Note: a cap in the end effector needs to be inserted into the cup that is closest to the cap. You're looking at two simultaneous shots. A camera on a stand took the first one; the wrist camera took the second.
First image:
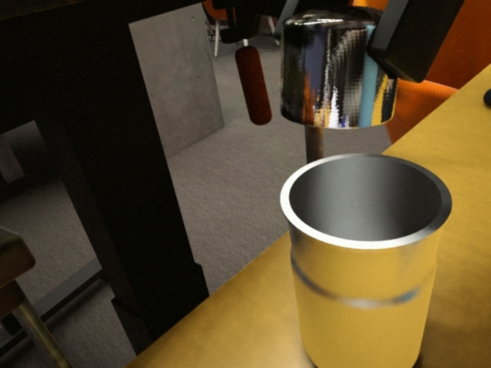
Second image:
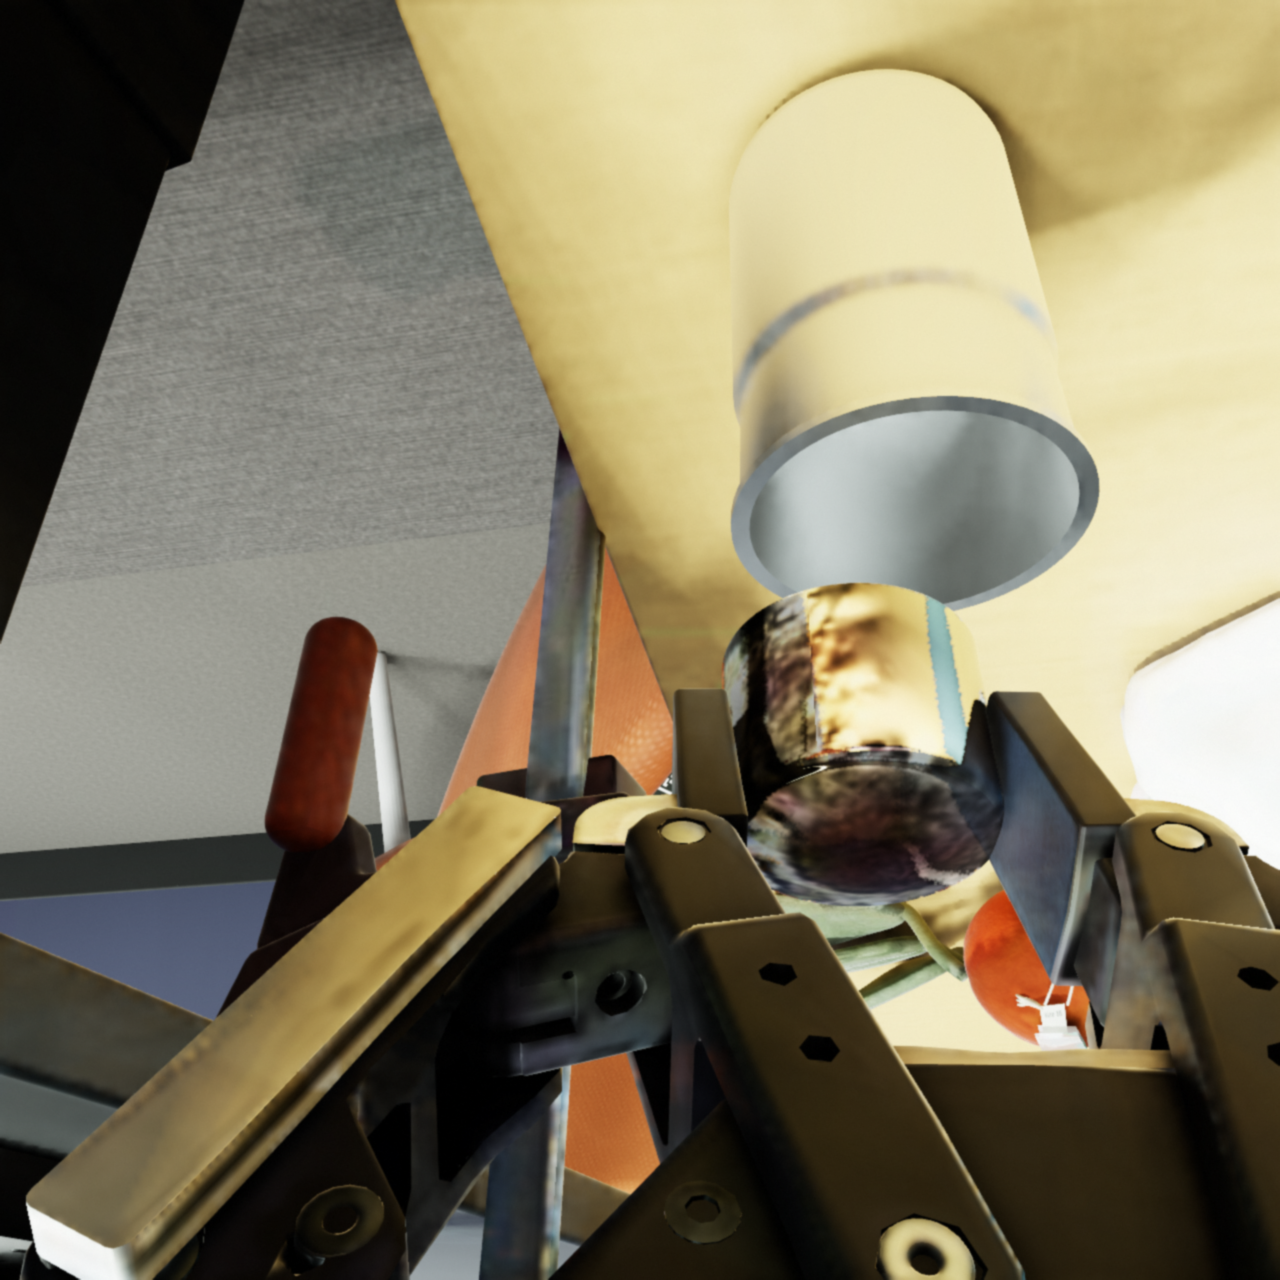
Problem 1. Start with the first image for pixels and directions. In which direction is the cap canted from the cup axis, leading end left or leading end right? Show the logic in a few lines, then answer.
Leading end at [335, 113]
30 mm back along its center line: [342, 18]
If it were straight, that would be at [333, 20]
The difference has a component of 9.0 px right
At about 3.39 px/mm, that's 9.0 / 3.39 = 2.7 mm
Its tail end leans asin(2.7 / 30) = 5° that way, so its leading end points left
Answer: left
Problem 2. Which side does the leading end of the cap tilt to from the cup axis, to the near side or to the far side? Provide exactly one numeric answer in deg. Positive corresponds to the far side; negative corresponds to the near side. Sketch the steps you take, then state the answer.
If it were straight, the cap would be seen about 67° from end-on
It's seen about 75° from end-on
Its tail end leans 75 - 67 = 8° to the far side, so its leading end points to the near side
Answer: -8
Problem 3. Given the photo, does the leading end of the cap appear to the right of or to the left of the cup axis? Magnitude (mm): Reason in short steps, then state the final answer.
Leading end at [335, 113], cup at [361, 195]
Gap along the axis ≈ 28.1 mm
Pushed straight in, it lands at [336, 182]
Its miss has a component of 25.0 px left
Scale that way ≈ 2.8 px/mm
Offset = 25.0 / 2.8 = 8.9 mm
Answer: 8.9 mm left
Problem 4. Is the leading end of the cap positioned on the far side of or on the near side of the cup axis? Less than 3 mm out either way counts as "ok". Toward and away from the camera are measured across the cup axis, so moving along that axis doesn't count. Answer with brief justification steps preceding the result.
The first image: leading end at [335, 113], cup at [361, 195]
The second image: leading end at [848, 666], cup at [910, 516]
Let g be the gap along the axis, d the offset away from the first image's camera, and s the offset to the right in the first image
s ≈ -8.9 mm
In the first image it looks 27.7 mm out along the axis: 0.82 g + 0.58 d + 0.02 s = 27.7
In the second image it looks 20.6 mm out along the axis: 0.8 g - 0.53 d - 0.29 s = 20.6
Solving: g = 28.1 mm, d = 8.4 mm
Answer: far side
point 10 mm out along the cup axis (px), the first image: [361, 171]
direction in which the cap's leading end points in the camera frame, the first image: [0.02, 0.90, 0.43]
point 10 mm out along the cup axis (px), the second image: [917, 567]
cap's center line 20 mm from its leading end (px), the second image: [857, 776]
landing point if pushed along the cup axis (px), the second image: [833, 516]
